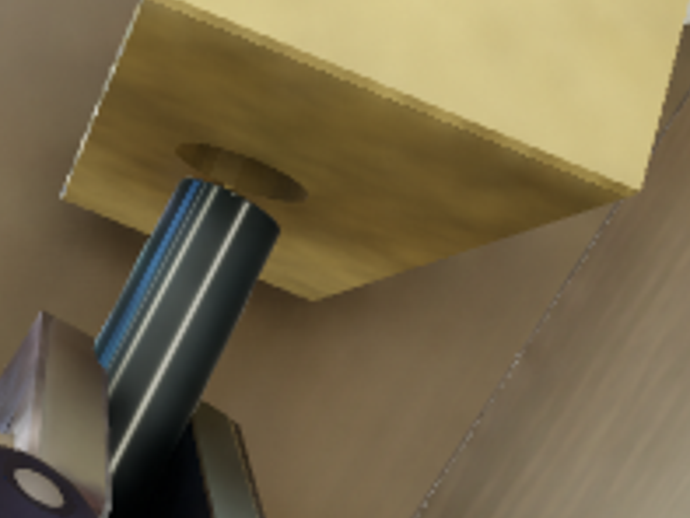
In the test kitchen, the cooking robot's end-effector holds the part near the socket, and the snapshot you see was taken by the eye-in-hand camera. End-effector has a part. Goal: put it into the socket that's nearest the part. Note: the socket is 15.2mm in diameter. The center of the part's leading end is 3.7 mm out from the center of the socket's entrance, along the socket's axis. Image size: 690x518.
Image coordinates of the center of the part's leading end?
(230, 205)
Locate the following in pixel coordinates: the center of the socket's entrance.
(240, 173)
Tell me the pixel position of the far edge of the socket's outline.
(235, 188)
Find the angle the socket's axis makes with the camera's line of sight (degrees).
76.1°
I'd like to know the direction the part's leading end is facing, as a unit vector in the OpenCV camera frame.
[0.45, -0.83, 0.34]
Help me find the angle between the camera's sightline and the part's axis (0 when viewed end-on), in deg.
75.8°
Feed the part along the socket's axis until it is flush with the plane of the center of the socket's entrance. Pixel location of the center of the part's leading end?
(242, 173)
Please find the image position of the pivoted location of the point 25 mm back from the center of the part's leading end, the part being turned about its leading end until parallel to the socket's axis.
(145, 436)
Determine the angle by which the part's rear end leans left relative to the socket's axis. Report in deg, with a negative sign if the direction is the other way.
+6.2
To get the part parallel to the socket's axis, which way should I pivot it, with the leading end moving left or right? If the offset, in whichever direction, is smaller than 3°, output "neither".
left
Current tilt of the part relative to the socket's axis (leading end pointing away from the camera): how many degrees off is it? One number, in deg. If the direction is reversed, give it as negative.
+1.9
